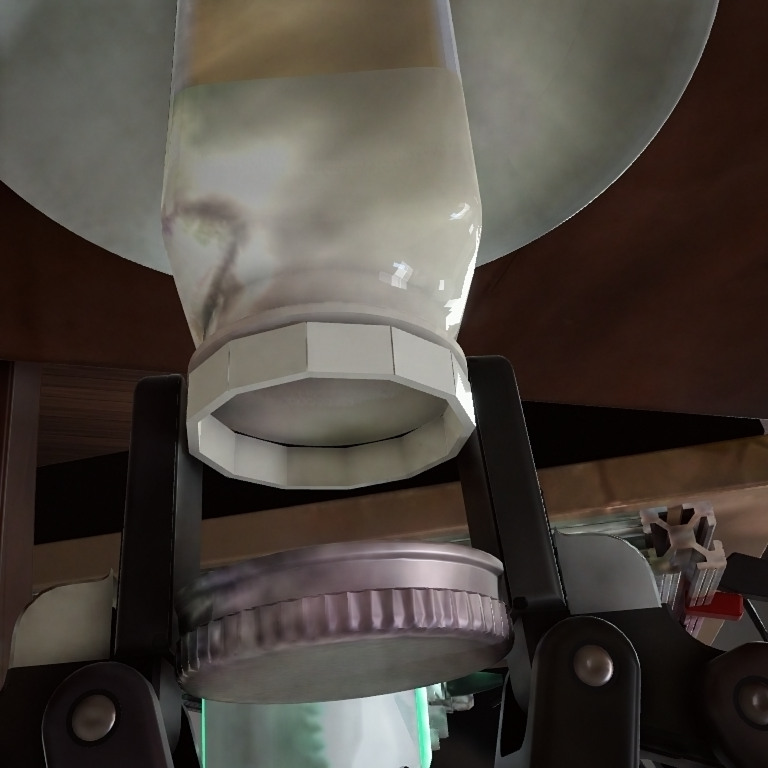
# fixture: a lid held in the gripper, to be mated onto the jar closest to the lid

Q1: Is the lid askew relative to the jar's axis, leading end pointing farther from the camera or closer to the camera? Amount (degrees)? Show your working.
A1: Leading end at (341,594)
10 mm back along its center line: (349,673)
If it were straight, that would be at (344,673)
The difference has a component of 0.4 px closer to the camera
At about 1.12 px/mm, that's 0.4 / 1.12 = 0.4 mm
Its tail end leans asin(0.4 / 10) = 2° that way, so its leading end points farther from the camera
So: 2 degrees farther
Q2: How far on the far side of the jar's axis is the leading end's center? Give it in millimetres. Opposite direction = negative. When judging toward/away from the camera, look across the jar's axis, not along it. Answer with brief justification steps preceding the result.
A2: Leading end at (341,594), jar at (331,440)
Gap along the axis ≈ 18.6 mm
Pushed straight on, it lands at (336,465)
Its miss has a component of 25.1 px farther from the camera
Scale that way ≈ 2.81 px/mm
Offset = 25.1 / 2.81 = 8.9 mm
So: 8.9
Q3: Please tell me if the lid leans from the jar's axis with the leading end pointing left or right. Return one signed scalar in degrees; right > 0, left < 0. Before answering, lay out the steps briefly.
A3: Leading end at (341,594)
10 mm back along its center line: (349,673)
If it were straight, that would be at (344,673)
The difference has a component of 4.4 px right
At about 7.89 px/mm, that's 4.4 / 7.89 = 0.6 mm
Its tail end leans asin(0.6 / 10) = 3° that way, so its leading end points left
So: -3
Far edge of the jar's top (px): (333,489)
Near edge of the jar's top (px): (328,370)
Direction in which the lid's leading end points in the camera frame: [-0.12, -0.86, 0.49]
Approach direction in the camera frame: [-0.06, -0.88, 0.47]
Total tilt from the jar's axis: 4 degrees
